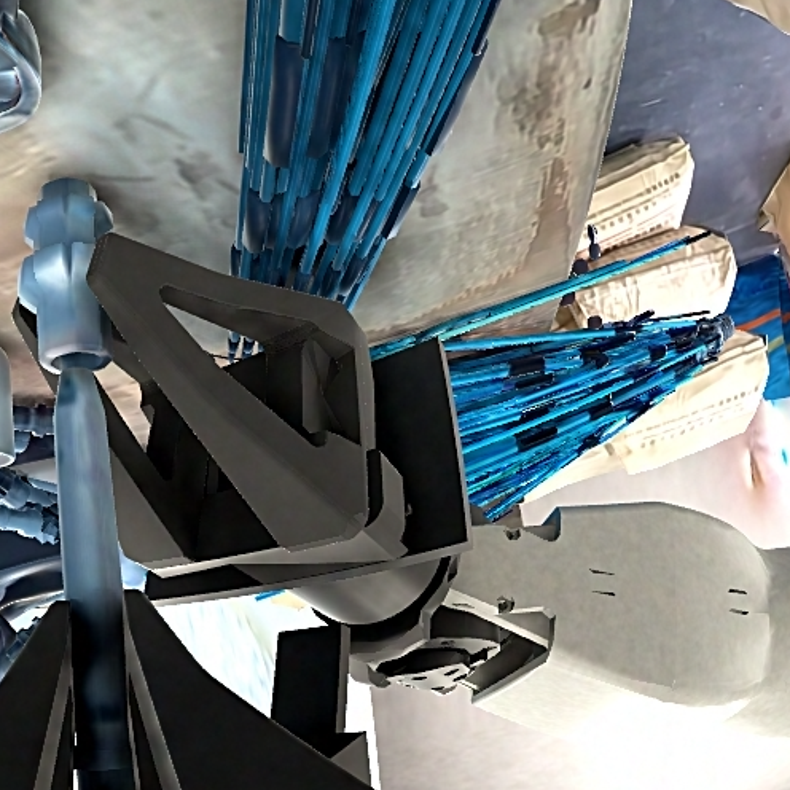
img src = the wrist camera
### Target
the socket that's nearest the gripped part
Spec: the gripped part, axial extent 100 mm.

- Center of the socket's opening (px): [76, 362]
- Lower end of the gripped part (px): [76, 374]
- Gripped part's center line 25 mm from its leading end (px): [85, 492]
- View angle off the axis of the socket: 68°
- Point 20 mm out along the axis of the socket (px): [84, 457]
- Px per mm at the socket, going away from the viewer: 1.9
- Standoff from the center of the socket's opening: 1.8 mm
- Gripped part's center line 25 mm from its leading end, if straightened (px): [85, 494]
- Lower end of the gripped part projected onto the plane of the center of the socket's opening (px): [75, 366]
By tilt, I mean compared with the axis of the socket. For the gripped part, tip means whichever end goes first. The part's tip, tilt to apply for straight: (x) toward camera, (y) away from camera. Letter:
x
